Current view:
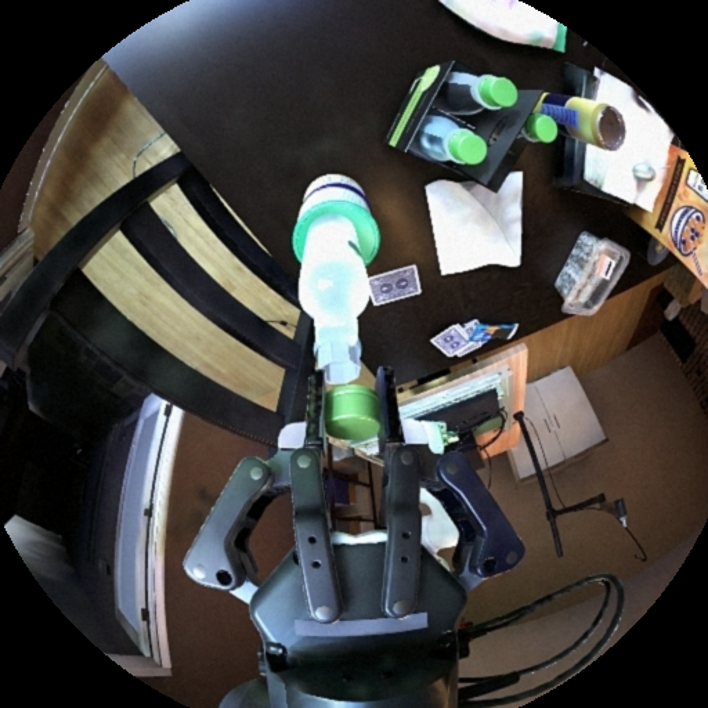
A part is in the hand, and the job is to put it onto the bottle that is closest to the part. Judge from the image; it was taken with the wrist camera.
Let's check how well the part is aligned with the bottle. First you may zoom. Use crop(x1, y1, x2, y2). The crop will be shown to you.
crop(280, 310, 420, 450)
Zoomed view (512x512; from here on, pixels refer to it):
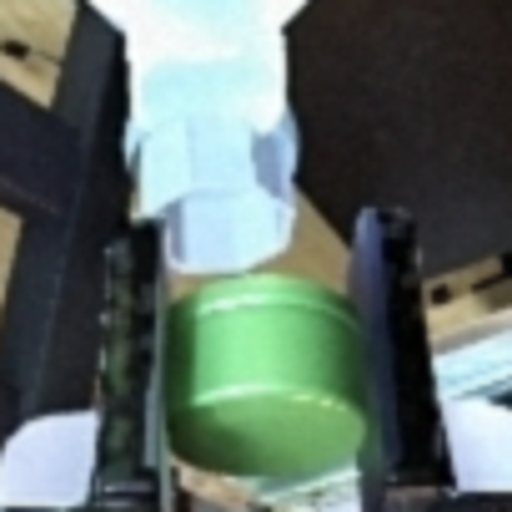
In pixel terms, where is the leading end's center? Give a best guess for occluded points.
(261, 331)
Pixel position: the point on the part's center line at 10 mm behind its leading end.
(263, 398)
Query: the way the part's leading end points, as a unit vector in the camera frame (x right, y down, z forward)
[-0.03, -0.76, 0.65]
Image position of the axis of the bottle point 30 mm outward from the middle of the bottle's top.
(231, 429)
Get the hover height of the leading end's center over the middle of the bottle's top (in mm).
13.8
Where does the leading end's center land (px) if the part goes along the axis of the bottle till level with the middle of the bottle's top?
(253, 247)
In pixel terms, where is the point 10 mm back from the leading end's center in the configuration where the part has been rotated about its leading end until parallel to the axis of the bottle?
(268, 398)
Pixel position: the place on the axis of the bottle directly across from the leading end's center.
(222, 315)
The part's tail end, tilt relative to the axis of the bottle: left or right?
Left
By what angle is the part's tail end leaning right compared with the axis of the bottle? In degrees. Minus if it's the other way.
-3
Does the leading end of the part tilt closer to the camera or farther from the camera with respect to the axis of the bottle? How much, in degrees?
1° farther
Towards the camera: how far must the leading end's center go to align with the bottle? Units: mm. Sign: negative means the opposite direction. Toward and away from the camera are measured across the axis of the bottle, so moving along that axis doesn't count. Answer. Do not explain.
+4.9
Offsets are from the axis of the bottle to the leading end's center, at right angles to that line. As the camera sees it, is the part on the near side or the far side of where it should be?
the far side
